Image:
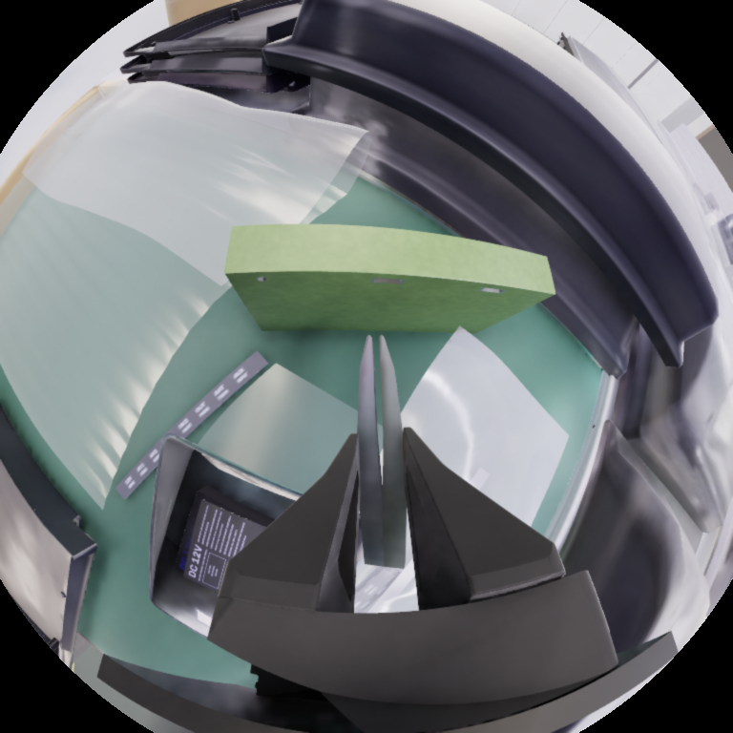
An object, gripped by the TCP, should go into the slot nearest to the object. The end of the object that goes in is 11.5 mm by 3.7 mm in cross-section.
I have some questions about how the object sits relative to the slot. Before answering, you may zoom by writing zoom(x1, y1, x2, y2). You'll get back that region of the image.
zoom(280, 230, 480, 430)
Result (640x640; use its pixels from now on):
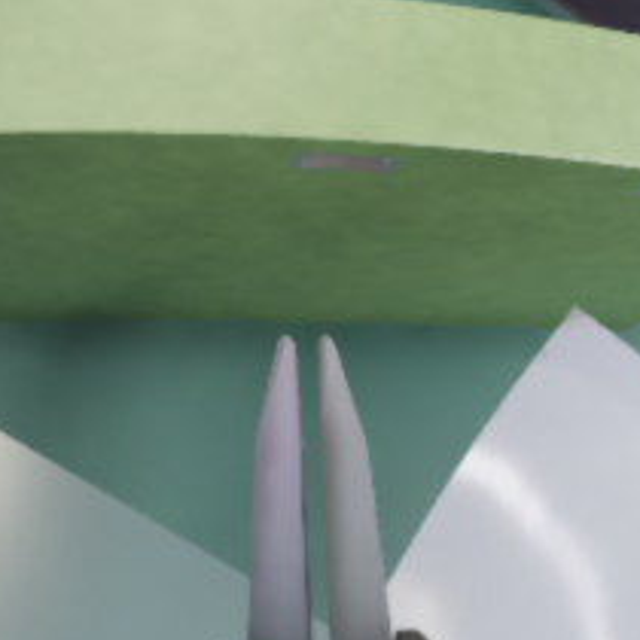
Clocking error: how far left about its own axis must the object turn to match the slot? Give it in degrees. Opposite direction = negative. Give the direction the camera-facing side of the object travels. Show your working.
Across its leading end, its midline runs from (279, 335) to (331, 330)
Matched to the slot, that would run from (279, 332) to (331, 333)
So it's rolled about 23° left
=> -23
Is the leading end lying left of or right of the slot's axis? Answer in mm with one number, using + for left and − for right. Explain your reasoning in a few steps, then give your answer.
Leading end at (305, 333), slot at (345, 162)
Gap along the axis ≈ 24.7 mm
Pushed straight in, it lands at (298, 164)
Its miss has a component of 47.8 px left
Scale that way ≈ 7.1 px/mm
Offset = 47.8 / 7.1 = 6.7 mm
=> 6.7
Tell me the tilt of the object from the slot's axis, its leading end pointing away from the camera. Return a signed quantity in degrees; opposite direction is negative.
2
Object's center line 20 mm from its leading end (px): (312, 481)
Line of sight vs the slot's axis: 65 degrees
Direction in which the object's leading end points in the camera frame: [-0.04, -0.98, 0.17]
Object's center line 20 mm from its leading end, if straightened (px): (311, 482)
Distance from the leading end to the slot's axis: 6.7 mm
